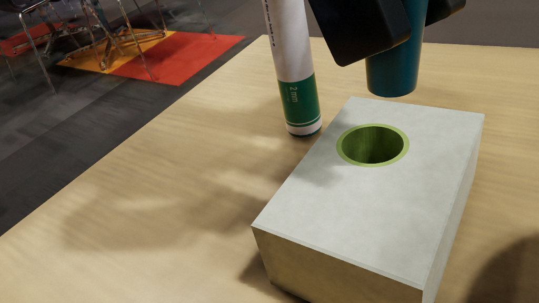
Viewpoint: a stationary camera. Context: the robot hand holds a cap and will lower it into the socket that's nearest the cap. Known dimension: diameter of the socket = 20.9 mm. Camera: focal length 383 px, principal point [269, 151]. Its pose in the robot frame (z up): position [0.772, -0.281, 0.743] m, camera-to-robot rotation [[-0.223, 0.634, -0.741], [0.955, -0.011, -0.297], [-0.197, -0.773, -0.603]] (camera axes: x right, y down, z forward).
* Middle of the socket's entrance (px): [371, 143]
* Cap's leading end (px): [391, 86]
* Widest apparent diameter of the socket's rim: 62 px
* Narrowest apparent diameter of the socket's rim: 37 px
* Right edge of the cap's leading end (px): [417, 84]
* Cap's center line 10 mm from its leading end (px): [392, 54]
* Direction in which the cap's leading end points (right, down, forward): [0.18, 0.77, 0.61]
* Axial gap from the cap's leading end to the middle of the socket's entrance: 25 mm
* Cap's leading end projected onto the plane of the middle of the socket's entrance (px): [391, 152]

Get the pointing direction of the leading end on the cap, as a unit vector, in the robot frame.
[0.00, -0.02, -1.00]

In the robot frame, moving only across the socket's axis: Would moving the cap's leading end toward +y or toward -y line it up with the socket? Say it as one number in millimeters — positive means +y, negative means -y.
-7

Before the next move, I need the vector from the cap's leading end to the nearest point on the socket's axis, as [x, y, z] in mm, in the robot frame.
[-4.9, -6.6, 0.0]

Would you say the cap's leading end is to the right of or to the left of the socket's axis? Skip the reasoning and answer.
Right

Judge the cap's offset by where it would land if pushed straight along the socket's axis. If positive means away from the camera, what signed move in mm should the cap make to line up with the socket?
+5 mm

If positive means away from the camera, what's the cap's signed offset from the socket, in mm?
-5 mm

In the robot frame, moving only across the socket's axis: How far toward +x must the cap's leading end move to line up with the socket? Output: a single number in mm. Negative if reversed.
-5
